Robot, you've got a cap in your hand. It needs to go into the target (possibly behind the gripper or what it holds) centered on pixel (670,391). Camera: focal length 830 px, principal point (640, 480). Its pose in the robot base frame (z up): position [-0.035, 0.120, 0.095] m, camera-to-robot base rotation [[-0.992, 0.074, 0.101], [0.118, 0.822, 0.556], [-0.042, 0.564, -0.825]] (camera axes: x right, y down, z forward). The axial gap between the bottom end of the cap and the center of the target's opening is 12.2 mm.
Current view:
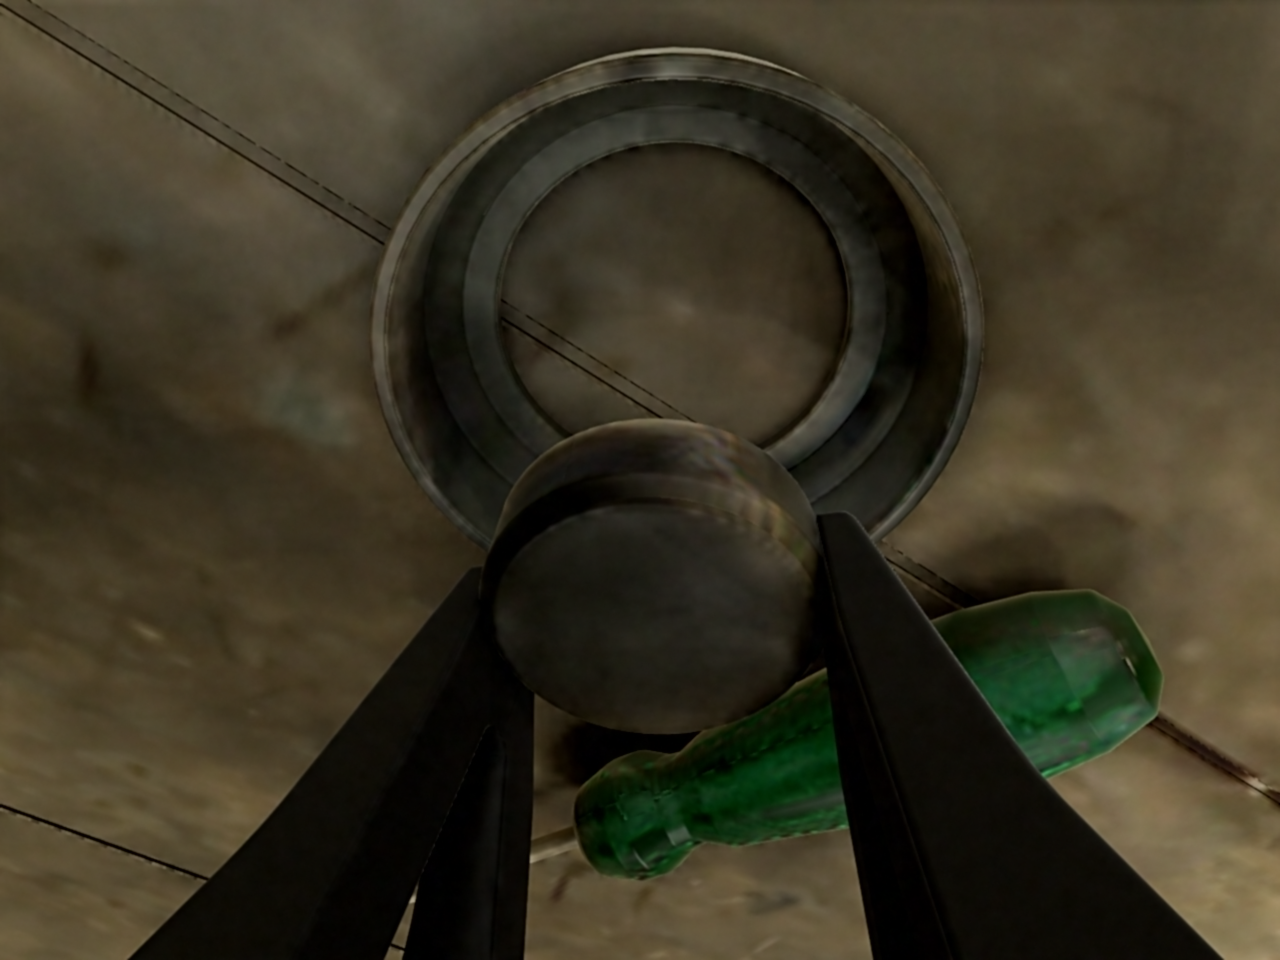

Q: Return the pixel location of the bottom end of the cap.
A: (657, 551)

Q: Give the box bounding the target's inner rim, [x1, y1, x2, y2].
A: [386, 80, 962, 601]

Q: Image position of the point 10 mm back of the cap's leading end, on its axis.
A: (653, 623)

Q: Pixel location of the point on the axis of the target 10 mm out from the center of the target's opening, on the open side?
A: (669, 441)

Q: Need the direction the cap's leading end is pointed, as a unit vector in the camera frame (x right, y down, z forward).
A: [0.05, -0.58, 0.81]

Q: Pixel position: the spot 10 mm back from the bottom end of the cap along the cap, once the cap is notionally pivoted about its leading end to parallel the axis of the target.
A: (655, 621)

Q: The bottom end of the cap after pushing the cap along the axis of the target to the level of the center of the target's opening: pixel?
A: (660, 481)

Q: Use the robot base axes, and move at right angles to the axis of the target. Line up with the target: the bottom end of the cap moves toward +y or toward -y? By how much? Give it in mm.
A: 11 mm -y

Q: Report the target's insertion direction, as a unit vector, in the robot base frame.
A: [0.00, 0.00, -1.00]

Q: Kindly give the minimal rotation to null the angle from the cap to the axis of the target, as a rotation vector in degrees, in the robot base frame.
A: [1, -1, 0]

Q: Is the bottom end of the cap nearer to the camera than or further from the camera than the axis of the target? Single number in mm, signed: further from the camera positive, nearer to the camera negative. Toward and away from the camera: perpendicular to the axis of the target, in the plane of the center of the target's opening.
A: 11

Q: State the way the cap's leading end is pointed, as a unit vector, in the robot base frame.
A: [-0.02, -0.02, -1.00]

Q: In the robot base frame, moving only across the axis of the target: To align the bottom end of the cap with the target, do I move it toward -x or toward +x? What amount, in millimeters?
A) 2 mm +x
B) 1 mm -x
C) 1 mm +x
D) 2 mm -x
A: D

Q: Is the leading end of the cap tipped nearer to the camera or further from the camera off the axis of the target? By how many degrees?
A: 1.4° nearer

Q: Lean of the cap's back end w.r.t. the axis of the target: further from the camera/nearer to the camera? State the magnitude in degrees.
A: 1.4° further

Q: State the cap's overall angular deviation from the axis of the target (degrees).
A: 1.5
